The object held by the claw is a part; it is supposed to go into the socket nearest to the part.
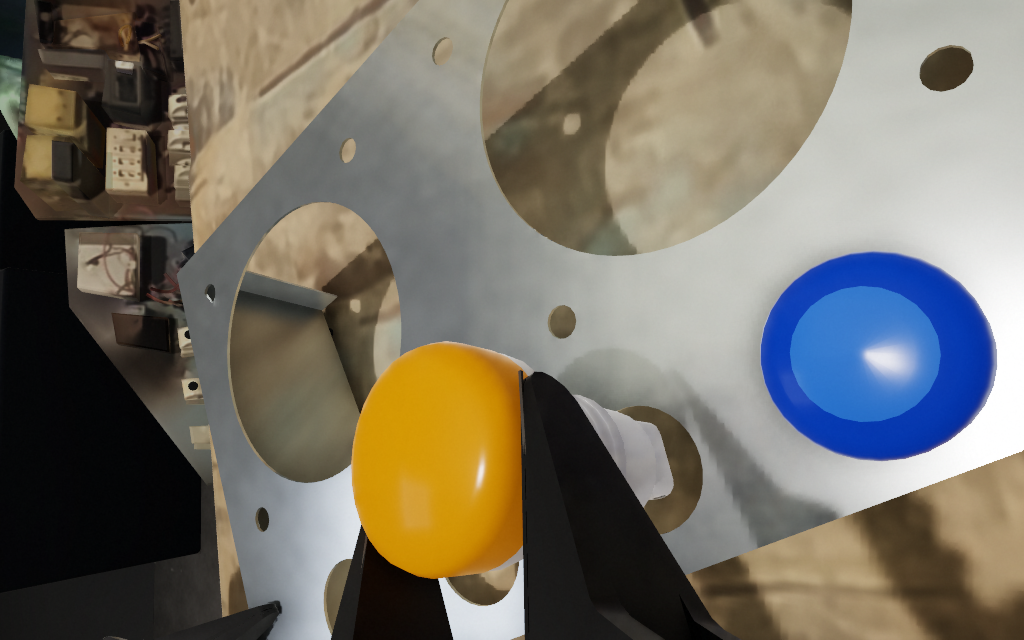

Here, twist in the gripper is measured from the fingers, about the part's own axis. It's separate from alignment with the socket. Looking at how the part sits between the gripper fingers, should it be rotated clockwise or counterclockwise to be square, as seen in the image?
Counterclockwise

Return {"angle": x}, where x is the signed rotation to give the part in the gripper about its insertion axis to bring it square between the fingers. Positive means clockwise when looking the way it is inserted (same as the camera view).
{"angle": -11}

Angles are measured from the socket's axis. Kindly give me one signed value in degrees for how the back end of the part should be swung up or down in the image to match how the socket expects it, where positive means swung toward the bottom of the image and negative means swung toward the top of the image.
+8°

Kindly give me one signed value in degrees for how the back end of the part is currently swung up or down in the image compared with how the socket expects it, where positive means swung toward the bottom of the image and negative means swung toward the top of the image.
-8°

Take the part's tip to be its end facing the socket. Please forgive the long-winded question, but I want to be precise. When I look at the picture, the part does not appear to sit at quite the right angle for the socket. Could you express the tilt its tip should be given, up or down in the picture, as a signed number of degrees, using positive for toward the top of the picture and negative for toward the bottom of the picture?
+8°

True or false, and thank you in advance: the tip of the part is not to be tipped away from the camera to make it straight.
False

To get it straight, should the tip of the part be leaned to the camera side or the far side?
Lean it 2° to the far side.

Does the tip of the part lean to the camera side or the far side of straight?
It leans to the camera side, by 2°.
